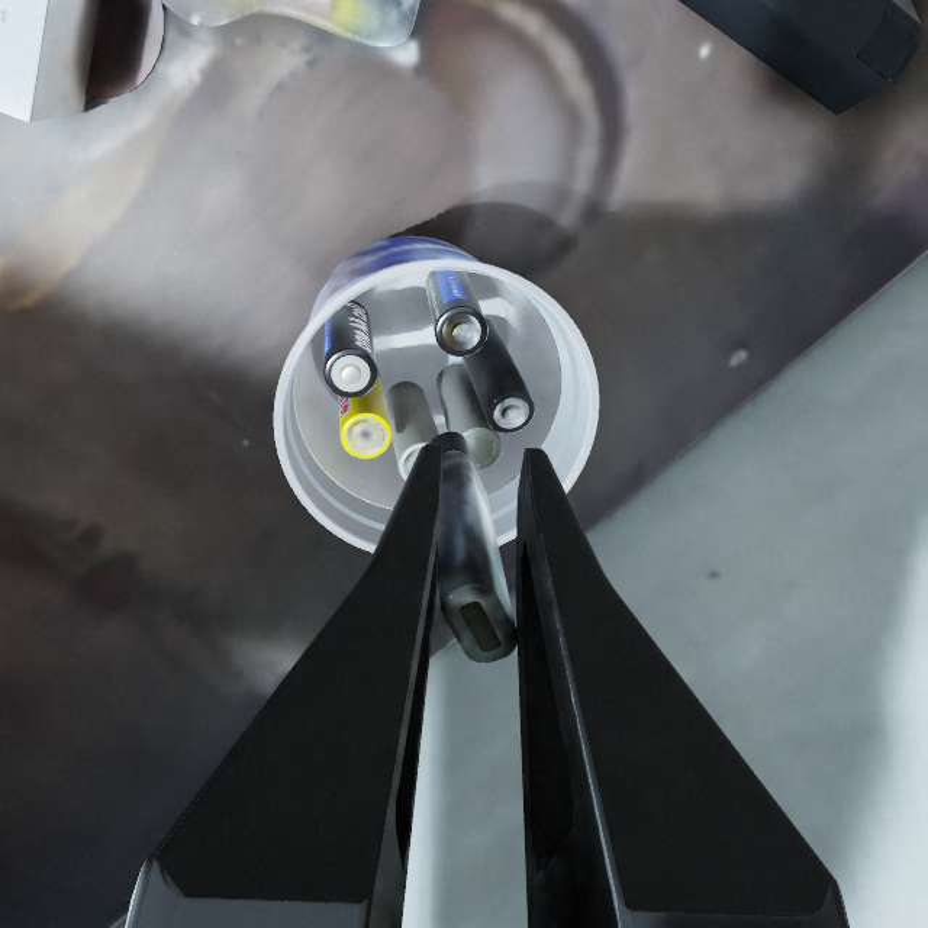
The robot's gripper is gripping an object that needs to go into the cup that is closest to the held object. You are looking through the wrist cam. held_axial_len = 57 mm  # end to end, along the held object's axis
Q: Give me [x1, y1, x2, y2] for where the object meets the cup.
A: [230, 130, 780, 680]
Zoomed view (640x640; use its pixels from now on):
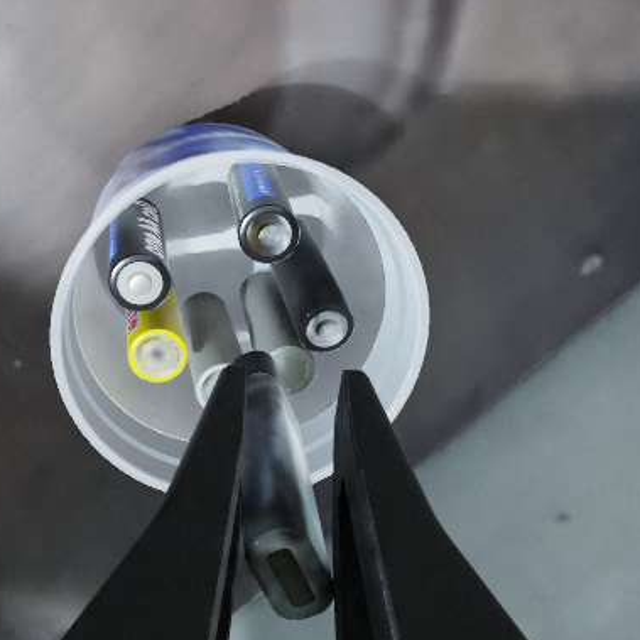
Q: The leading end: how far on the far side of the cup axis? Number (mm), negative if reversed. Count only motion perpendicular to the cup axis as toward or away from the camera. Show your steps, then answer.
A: Leading end at (261, 385), cup at (246, 344)
Gap along the axis ≈ 17.7 mm
Pushed straight in, it lands at (248, 348)
Its miss has a component of 4.3 px further from the camera
Scale that way ≈ 4.2 px/mm
Offset = 4.3 / 4.2 = 1.0 mm
Final answer: 1.0
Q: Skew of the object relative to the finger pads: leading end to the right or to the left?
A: left
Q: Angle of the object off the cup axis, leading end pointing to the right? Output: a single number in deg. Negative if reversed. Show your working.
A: Leading end at (261, 385)
50 mm back along its center line: (286, 546)
If it were straight, that would be at (316, 539)
The difference has a component of 30.8 px to the left
At about 6.81 px/mm, that's 30.8 / 6.81 = 4.5 mm
Its rear end leans asin(4.5 / 50) = 5° that way, so its leading end points to the right
Final answer: 5
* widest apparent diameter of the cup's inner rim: 361 px
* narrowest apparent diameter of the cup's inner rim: 325 px
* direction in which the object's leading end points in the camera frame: [-0.08, -0.48, 0.88]
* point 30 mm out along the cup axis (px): (270, 411)
